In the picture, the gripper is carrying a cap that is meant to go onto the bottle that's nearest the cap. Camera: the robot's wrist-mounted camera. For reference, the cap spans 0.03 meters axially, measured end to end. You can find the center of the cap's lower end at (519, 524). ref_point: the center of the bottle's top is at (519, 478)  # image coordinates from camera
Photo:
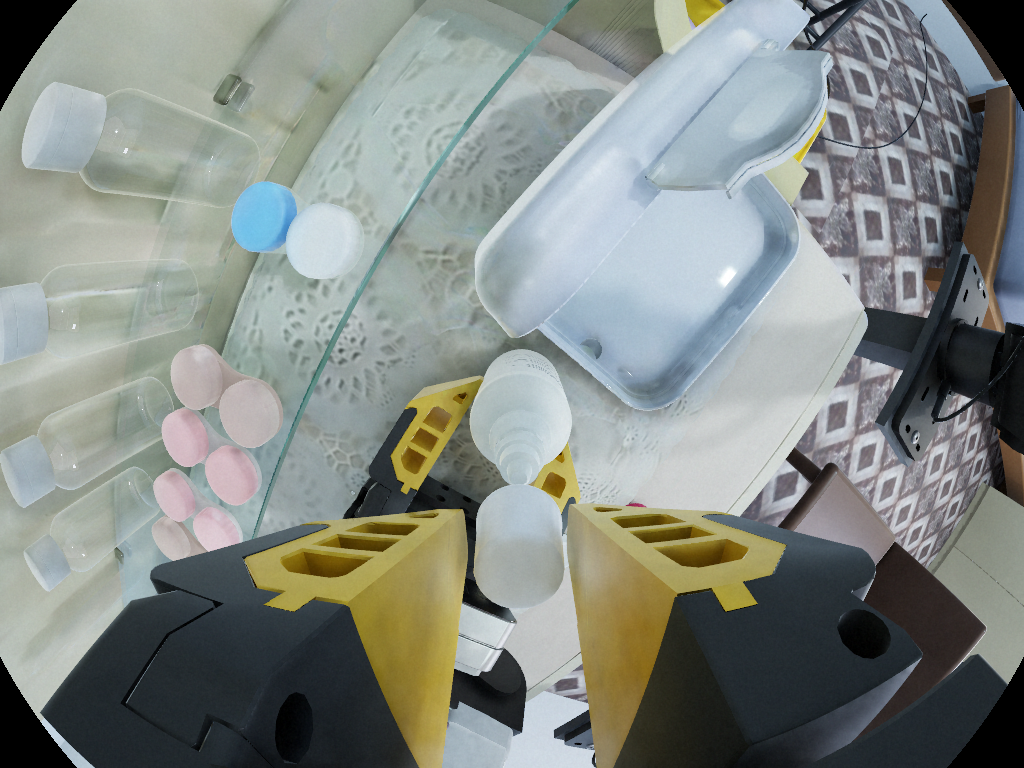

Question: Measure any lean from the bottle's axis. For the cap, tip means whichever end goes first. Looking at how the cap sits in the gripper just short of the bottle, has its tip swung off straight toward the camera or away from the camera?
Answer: Its tip has swung 13° away from the camera.

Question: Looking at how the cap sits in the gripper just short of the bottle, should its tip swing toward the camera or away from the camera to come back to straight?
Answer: Its tip should swing 13° toward the camera.

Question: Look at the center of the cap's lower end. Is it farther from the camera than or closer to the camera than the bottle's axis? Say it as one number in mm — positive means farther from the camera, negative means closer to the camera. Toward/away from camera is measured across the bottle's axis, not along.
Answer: 8
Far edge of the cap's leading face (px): (518, 561)
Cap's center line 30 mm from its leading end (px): (519, 574)
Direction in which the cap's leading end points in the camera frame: [0.02, -0.04, 1.00]
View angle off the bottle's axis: 28 deg
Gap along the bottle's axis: 14 mm
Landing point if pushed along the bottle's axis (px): (519, 499)
